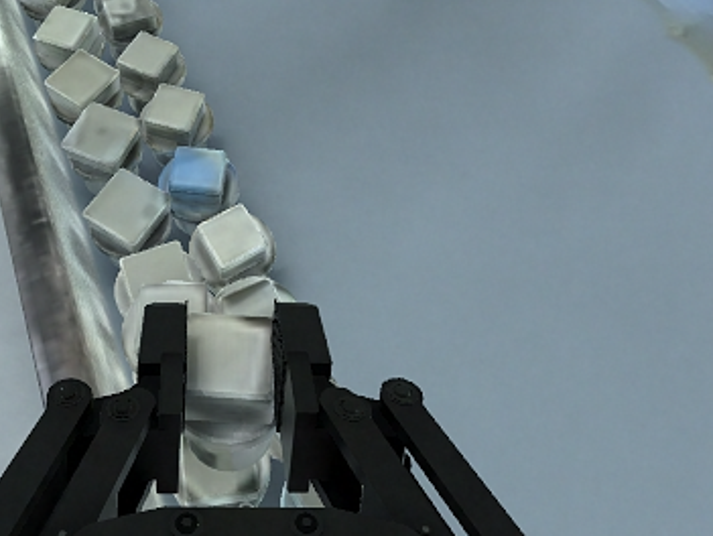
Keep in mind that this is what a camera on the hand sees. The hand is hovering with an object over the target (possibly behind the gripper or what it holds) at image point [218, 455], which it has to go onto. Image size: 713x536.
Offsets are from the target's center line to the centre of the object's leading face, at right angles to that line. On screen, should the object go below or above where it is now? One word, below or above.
above

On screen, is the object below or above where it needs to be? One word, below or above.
below

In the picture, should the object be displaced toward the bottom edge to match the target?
No

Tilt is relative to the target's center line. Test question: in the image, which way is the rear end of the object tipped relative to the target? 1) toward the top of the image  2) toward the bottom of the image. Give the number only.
1

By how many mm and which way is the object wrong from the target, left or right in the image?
3 mm right

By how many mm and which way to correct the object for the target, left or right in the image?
3 mm left
